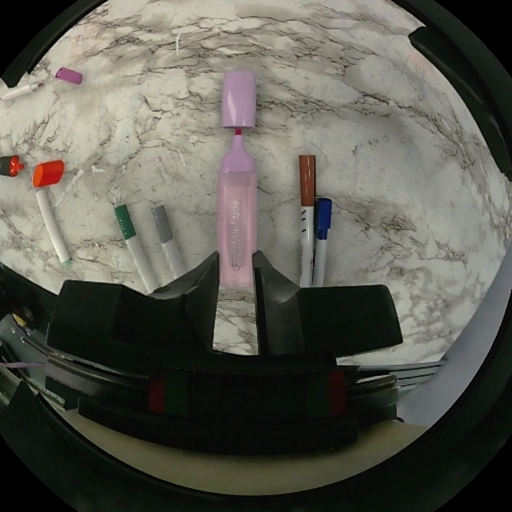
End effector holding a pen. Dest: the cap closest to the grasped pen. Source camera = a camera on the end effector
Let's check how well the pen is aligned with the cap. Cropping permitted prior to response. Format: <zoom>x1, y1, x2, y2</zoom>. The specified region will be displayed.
<zoom>200, 70, 300, 170</zoom>
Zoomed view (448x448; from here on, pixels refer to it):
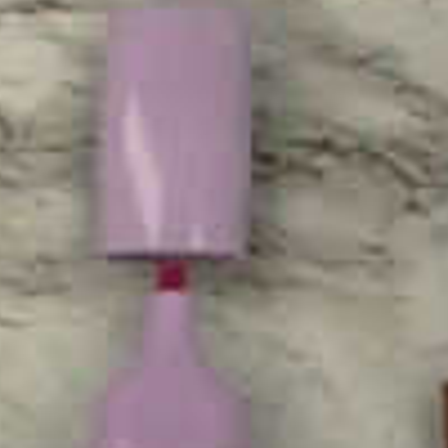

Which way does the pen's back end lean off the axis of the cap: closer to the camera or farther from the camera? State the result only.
closer

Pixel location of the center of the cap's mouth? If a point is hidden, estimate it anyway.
(171, 257)

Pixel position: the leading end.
(172, 262)

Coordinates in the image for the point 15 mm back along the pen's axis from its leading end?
(170, 356)

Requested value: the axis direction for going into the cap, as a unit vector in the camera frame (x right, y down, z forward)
[0.03, -0.89, -0.46]

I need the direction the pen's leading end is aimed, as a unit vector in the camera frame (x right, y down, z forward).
[0.02, -0.97, -0.26]

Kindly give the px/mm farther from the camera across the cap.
0.7

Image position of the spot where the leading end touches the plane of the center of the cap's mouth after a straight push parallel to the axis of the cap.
(172, 246)

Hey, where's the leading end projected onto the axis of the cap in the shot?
(171, 272)

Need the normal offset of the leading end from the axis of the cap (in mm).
14.1
